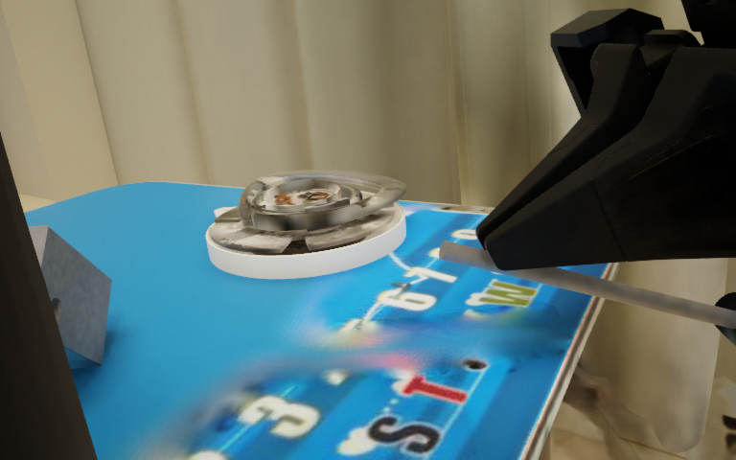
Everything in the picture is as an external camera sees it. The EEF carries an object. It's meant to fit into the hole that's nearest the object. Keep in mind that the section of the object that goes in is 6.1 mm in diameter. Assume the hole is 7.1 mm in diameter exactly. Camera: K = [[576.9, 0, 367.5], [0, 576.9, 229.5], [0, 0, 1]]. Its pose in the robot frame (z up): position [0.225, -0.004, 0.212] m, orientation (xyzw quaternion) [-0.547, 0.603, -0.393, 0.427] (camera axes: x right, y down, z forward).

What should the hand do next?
Swing the object's back end 18° toward the top of the picture and 11° to the near side, pivoting on its leading end. Shift the object 7.2 mm toward the bottom of the picture and 4.0 mm to the far side. Then slide it straight in.
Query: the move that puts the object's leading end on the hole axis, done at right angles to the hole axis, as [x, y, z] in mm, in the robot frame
[0.9, 0.0, -8.2]
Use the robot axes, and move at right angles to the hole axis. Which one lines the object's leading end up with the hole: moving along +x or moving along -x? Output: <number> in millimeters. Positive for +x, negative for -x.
0.9
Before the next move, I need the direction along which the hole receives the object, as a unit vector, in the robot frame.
[0.00, 1.00, 0.00]
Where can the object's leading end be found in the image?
[441, 249]
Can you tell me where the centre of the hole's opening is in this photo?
[56, 309]
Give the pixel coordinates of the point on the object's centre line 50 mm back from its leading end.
[587, 283]
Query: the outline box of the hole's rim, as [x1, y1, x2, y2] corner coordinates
[49, 297, 62, 320]
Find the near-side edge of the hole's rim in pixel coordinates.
[49, 309]
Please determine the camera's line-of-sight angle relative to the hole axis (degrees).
62°
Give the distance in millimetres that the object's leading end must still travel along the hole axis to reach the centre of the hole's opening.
121.3 mm
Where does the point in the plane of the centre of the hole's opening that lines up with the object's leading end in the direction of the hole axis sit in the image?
[47, 286]
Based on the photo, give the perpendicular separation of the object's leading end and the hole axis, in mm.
8.3 mm
